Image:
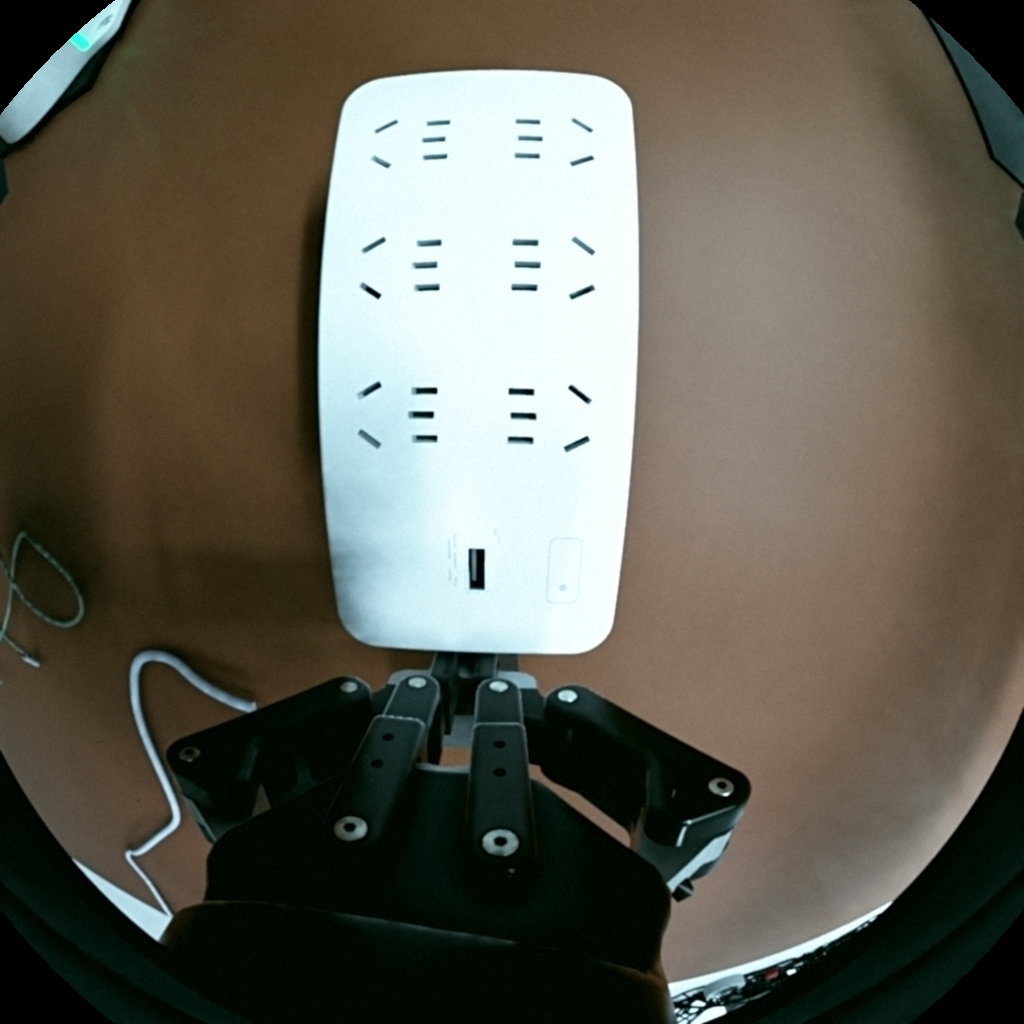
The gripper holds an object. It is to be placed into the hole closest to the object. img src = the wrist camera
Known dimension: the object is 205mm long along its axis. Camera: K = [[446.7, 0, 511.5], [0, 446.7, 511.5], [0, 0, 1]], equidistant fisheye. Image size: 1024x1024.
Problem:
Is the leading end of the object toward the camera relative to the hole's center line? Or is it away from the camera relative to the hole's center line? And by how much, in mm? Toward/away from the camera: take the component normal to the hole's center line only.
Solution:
0.2 mm away

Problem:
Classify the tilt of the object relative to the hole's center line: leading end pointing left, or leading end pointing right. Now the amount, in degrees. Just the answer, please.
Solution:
1° left

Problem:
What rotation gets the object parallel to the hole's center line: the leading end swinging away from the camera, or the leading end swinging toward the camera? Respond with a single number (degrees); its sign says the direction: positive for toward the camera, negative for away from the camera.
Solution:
4

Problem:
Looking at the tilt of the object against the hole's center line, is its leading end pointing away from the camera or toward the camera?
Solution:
away

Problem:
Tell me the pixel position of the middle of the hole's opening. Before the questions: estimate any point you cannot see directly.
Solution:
x=471, y=694

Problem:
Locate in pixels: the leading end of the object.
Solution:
x=469, y=672

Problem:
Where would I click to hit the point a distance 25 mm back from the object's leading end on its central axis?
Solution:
x=468, y=613

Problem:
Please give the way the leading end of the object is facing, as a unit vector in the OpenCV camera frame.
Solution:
[-0.03, 0.96, 0.28]

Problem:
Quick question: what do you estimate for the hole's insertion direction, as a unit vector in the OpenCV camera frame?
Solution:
[-0.01, 0.98, 0.22]

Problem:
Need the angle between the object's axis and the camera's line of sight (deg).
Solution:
53

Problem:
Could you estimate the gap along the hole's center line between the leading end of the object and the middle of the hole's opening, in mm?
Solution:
9.9

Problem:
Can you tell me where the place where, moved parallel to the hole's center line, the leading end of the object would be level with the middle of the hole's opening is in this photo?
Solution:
x=470, y=693
